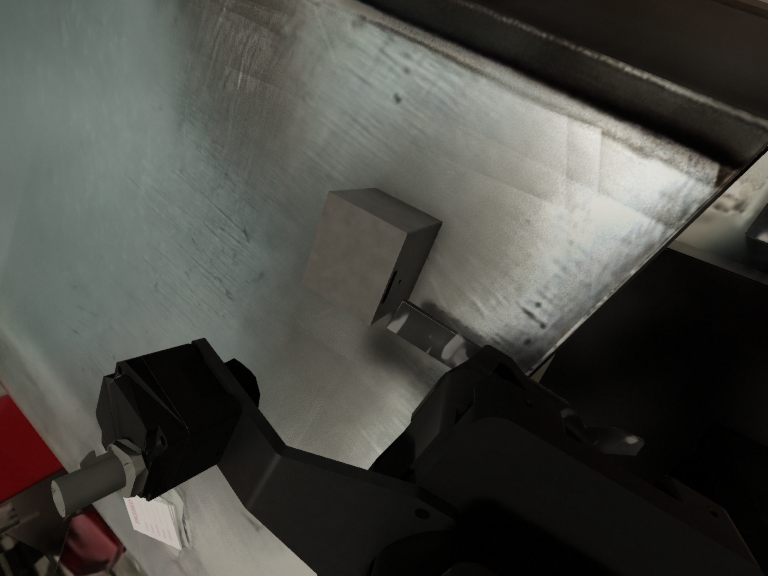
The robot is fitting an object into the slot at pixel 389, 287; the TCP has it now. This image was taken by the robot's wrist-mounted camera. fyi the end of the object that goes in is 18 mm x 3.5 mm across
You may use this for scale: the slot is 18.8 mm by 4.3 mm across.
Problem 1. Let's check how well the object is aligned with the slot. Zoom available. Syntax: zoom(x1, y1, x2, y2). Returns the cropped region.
zoom(320, 220, 480, 380)
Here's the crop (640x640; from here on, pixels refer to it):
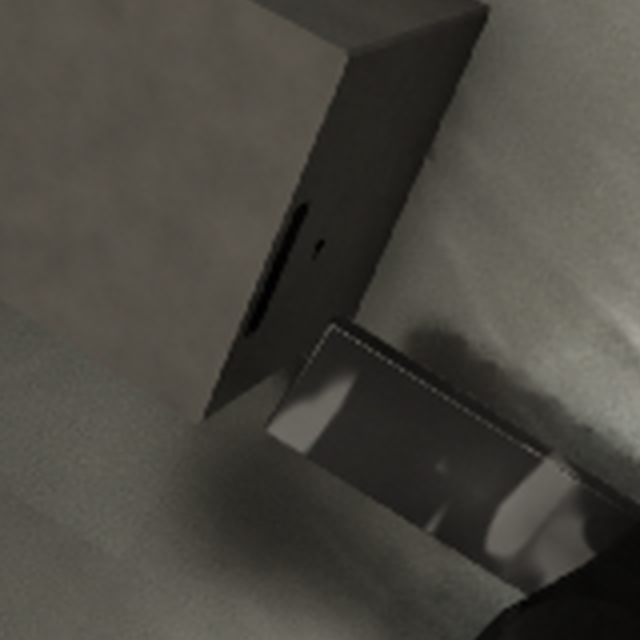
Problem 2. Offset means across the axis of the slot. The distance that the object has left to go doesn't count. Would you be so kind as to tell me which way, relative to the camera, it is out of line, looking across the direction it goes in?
Away from the camera
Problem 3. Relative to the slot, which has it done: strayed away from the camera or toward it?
away
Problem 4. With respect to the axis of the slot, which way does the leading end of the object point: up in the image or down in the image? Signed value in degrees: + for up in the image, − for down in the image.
1
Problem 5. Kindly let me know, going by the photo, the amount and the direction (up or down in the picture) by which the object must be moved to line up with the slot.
Up, 8.9 mm
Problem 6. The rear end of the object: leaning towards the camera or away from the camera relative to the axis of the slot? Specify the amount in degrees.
Away, 15 degrees
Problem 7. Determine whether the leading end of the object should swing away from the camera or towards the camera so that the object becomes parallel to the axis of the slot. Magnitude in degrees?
Away, 15 degrees
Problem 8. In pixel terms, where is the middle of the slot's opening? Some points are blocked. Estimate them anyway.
[276, 270]
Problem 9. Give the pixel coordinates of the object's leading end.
[298, 370]
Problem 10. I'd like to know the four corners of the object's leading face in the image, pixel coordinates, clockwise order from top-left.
[337, 308], [330, 320], [260, 431], [267, 418]
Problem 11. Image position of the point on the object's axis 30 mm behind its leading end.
[511, 505]
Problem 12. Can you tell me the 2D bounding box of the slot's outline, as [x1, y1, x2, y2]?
[241, 199, 312, 340]
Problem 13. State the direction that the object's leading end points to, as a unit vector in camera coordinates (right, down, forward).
[-0.85, -0.53, 0.05]
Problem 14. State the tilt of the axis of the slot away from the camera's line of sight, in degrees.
73 degrees
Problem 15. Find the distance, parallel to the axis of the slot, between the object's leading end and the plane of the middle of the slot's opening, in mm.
7.6 mm
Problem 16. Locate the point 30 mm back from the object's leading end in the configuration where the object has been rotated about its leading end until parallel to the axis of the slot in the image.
[514, 504]
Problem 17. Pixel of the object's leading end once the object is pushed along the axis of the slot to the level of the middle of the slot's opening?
[246, 339]
